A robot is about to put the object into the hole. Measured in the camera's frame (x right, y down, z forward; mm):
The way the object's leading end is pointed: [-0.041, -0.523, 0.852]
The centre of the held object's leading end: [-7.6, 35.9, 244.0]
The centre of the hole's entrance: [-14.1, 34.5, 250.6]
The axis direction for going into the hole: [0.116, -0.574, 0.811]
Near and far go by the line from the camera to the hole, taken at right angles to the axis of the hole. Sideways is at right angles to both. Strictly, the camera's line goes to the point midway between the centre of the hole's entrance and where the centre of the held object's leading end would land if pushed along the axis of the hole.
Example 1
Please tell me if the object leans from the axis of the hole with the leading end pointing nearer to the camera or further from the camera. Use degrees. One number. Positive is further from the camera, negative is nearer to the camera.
5

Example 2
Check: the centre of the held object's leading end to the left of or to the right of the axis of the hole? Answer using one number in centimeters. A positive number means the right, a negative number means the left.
0.7

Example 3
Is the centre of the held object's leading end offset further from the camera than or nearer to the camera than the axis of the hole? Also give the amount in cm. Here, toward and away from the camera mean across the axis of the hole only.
nearer, 0.4 cm

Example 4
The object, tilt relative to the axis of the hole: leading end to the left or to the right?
left
